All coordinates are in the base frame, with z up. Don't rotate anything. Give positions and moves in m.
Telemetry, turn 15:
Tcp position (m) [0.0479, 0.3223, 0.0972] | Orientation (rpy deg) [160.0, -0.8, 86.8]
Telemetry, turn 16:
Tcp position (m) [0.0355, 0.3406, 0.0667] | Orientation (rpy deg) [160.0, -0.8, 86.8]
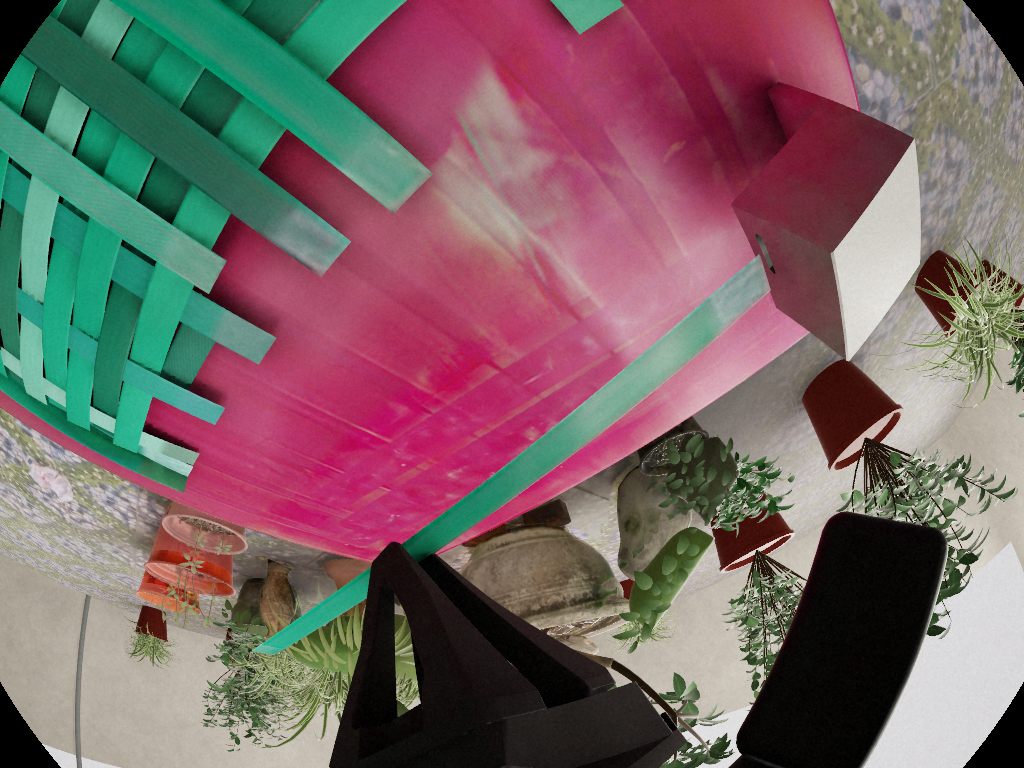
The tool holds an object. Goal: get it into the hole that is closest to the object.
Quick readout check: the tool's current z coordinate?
0.0667 m

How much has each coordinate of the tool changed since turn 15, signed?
[-0.0124, 0.0183, -0.0305]

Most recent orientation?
[160.0, -0.8, 86.8]
